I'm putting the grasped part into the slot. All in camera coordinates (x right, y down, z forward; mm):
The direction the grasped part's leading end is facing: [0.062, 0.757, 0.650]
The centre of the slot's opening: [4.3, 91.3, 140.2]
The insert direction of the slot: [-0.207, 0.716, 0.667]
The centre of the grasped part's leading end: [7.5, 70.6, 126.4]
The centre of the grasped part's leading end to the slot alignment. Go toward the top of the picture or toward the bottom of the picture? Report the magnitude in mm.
Down, 4.0 mm
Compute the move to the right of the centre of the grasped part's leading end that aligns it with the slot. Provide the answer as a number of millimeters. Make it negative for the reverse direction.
1.9
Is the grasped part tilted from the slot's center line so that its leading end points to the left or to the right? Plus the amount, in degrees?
Right, 15°
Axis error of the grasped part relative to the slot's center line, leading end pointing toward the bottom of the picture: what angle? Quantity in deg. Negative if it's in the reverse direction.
2
